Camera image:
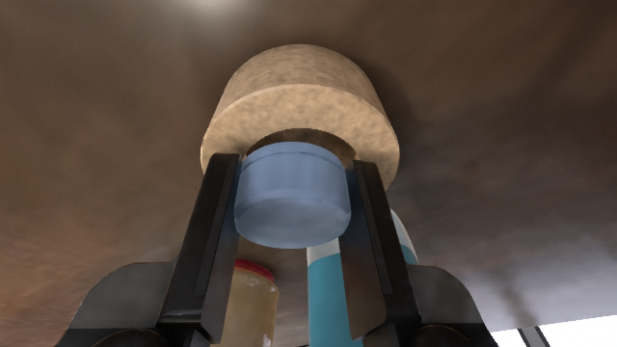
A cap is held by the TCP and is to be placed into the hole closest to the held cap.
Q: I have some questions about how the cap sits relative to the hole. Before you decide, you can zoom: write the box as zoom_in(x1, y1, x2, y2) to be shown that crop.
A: zoom_in(150, 10, 380, 240)
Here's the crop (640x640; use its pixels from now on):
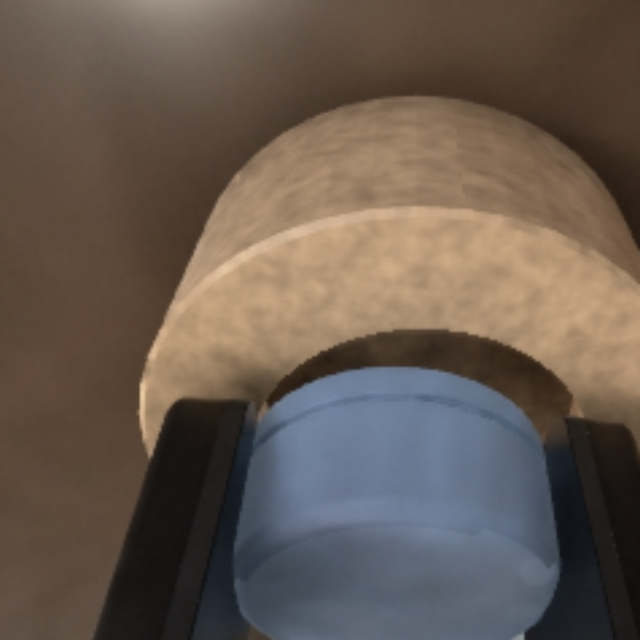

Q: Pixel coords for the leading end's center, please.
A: (397, 469)

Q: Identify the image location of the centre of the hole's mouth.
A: (421, 465)

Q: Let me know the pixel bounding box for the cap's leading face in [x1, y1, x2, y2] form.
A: [247, 362, 542, 546]

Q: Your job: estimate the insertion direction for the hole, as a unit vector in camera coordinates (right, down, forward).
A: [-0.03, -0.72, 0.69]

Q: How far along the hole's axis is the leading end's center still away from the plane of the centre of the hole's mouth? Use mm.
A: 2 mm

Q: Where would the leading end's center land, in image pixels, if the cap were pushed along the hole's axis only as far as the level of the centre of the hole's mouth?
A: (397, 454)

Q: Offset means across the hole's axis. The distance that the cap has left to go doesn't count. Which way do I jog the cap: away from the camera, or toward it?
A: away

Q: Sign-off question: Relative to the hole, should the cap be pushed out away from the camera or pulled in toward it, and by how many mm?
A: Out away from the camera, 2 mm

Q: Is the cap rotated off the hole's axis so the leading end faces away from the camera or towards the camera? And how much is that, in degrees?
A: Towards, 5°

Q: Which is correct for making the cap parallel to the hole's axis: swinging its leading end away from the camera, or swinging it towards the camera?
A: Away

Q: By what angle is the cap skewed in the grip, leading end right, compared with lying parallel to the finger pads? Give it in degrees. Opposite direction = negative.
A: -1
